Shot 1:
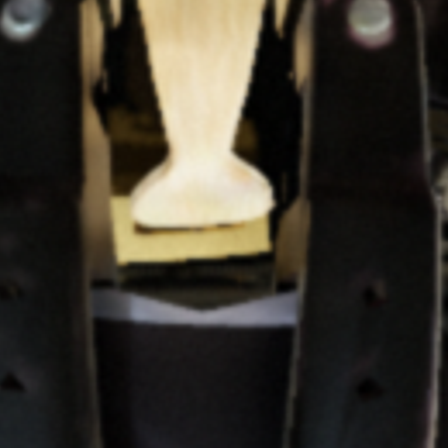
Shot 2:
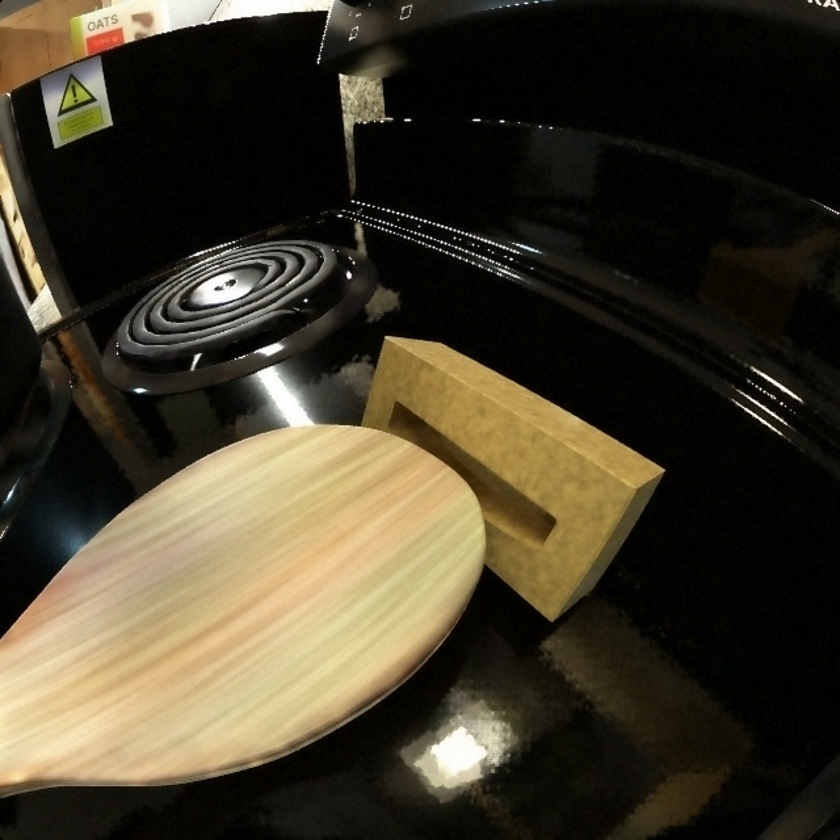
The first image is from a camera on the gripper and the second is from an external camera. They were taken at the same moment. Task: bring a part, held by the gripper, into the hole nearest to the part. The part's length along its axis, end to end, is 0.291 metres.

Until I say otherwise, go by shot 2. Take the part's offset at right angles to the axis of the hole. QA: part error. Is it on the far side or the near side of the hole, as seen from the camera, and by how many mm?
Far side, 4 mm

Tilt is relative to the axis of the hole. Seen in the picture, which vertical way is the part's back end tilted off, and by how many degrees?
Down, 19°

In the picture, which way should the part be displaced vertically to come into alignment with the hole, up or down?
Down

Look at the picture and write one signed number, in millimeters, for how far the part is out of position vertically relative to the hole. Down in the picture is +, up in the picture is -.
-3 mm
